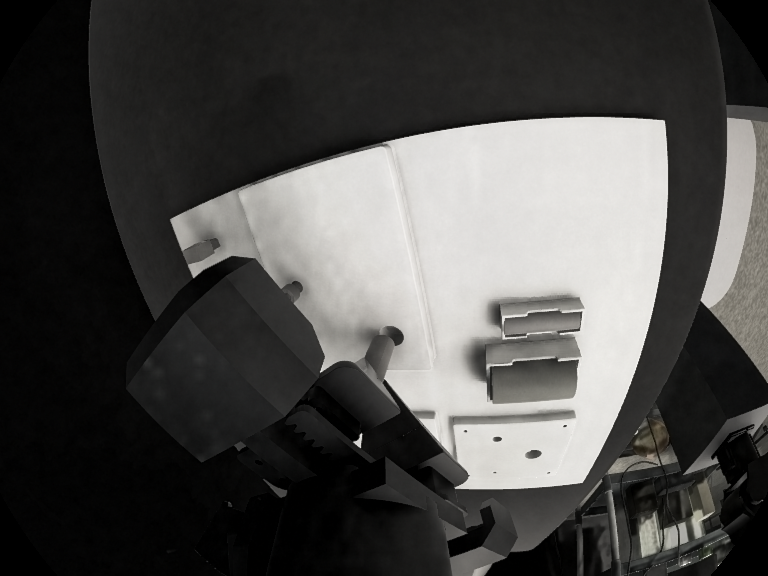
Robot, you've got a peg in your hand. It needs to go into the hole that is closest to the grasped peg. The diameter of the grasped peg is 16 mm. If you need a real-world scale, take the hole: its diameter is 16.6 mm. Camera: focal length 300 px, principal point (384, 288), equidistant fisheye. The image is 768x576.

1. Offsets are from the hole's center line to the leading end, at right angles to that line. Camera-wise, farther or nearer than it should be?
Farther
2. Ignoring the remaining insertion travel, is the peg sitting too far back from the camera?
Yes.
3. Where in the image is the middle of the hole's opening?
(391, 336)
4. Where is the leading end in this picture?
(383, 343)
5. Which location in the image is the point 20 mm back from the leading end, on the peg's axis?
(375, 363)
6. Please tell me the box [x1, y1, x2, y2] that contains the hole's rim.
[379, 326, 403, 346]
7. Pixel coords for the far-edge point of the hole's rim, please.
(387, 344)
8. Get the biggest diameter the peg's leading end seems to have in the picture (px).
24 px
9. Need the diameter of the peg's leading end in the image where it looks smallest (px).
17 px
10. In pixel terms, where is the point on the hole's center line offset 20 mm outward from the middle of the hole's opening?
(383, 355)
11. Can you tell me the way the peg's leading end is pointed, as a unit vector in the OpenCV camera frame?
[0.24, -0.48, 0.85]
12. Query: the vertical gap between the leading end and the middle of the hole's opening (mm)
4 mm
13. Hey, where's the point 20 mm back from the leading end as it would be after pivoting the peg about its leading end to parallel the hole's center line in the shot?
(374, 363)
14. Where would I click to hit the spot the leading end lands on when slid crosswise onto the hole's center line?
(389, 340)
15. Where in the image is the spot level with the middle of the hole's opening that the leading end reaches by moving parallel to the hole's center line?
(384, 339)
